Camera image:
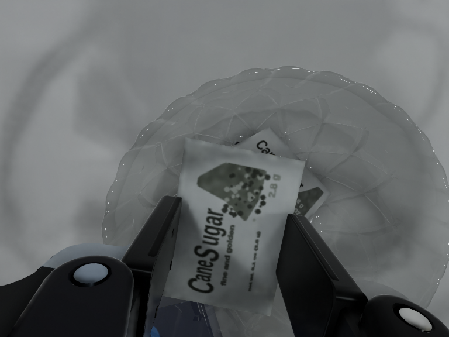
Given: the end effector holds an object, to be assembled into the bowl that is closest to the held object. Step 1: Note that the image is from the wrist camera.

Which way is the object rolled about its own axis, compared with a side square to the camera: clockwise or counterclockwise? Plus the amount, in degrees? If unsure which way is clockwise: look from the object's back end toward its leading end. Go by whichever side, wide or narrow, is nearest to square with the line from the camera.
clockwise, 13°
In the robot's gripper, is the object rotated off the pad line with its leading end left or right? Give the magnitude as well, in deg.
Can't tell exactly from this view: probably between 26° left and 9° right. I'd look again from closer, or from another side.
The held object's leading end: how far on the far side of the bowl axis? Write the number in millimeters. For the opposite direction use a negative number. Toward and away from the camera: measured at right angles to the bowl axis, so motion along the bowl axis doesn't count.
-13.3
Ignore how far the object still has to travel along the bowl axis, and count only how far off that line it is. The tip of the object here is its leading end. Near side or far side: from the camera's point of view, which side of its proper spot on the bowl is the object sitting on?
Near side
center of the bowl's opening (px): (277, 251)
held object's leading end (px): (231, 233)
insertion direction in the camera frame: [0.00, -0.21, 0.98]
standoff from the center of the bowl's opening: 5.1 mm
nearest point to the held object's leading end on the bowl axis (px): (280, 259)
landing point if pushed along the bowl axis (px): (230, 226)
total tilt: 1°
